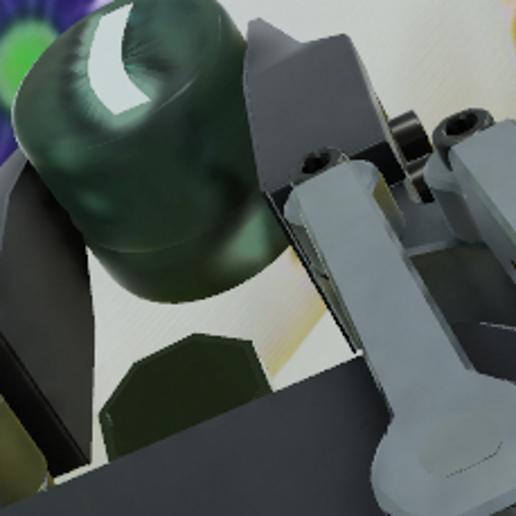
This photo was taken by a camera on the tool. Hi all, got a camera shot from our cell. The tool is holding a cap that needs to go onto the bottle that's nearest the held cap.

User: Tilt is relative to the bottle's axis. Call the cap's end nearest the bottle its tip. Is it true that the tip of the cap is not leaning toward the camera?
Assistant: Yes
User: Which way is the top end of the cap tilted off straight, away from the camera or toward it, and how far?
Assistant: Toward the camera, 5 degrees
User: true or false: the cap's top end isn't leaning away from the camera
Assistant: true
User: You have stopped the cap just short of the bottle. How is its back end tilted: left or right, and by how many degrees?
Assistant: Left, 5°
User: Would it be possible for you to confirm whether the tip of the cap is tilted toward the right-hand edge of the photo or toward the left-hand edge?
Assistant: It is tilted toward the right-hand edge.
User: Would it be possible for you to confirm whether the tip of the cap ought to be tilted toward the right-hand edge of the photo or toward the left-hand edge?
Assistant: It ought to be tilted toward the left-hand edge.
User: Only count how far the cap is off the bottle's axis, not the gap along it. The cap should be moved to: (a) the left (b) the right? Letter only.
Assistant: a
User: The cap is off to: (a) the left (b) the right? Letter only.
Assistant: b
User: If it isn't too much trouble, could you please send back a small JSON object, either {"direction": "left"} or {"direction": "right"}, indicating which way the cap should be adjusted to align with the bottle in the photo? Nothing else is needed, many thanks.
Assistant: {"direction": "left"}
